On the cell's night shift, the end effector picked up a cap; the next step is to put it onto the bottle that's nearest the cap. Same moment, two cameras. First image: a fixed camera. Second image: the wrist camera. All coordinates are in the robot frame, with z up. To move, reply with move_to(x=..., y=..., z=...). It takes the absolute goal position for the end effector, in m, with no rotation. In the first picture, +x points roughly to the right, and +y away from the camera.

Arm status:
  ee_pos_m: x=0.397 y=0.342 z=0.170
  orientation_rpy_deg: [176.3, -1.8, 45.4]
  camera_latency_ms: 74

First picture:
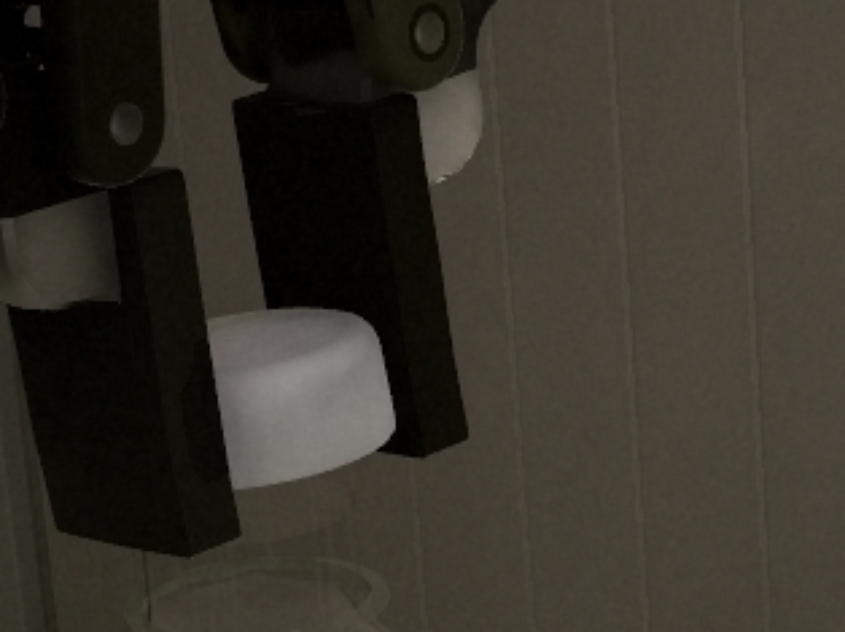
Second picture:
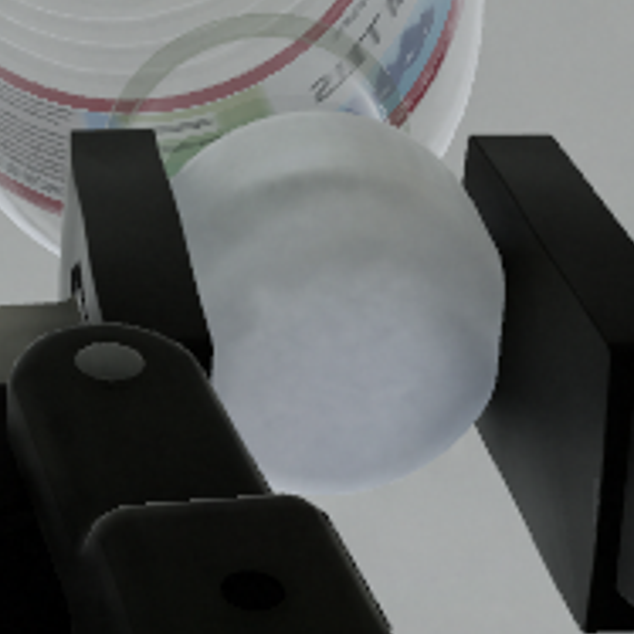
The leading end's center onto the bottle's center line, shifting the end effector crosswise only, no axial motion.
move_to(x=0.395, y=0.342, z=0.170)
